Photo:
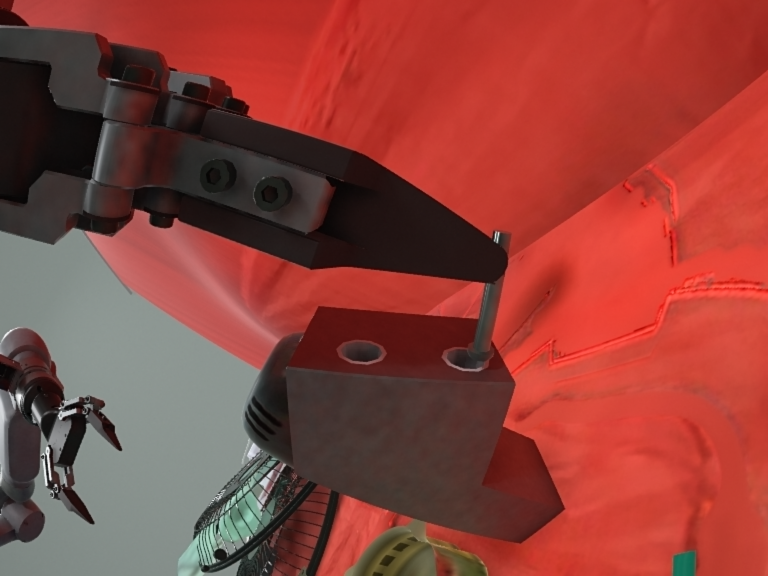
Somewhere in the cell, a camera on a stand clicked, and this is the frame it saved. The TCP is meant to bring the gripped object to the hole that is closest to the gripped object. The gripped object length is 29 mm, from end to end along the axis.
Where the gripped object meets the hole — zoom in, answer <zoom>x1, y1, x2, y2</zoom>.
<zoom>390, 260, 550, 420</zoom>
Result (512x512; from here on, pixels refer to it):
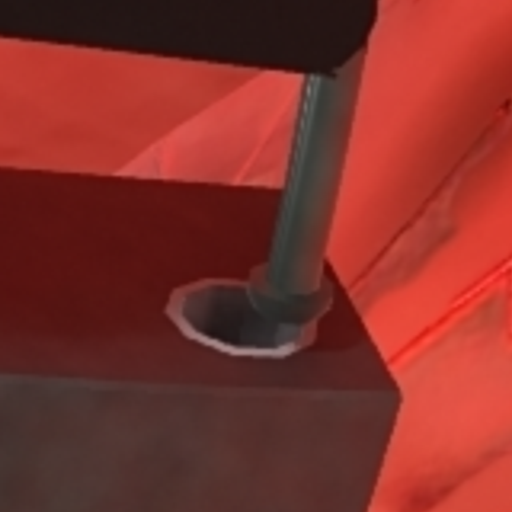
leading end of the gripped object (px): (285, 312)
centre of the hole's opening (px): (242, 315)
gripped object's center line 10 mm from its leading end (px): (312, 183)
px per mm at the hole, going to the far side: 6.3
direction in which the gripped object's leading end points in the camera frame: [-0.08, 0.94, 0.33]
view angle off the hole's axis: 62°
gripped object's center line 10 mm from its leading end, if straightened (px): (312, 182)
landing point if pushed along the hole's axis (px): (278, 340)
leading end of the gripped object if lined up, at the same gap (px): (248, 287)
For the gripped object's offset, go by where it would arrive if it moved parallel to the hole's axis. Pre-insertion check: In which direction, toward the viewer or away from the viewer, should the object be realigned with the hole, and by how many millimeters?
Away from the viewer, 3 mm
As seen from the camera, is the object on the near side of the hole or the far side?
near
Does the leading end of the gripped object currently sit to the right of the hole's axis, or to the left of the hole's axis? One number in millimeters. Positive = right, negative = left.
3
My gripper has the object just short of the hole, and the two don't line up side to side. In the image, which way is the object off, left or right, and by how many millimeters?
Right, 3 mm
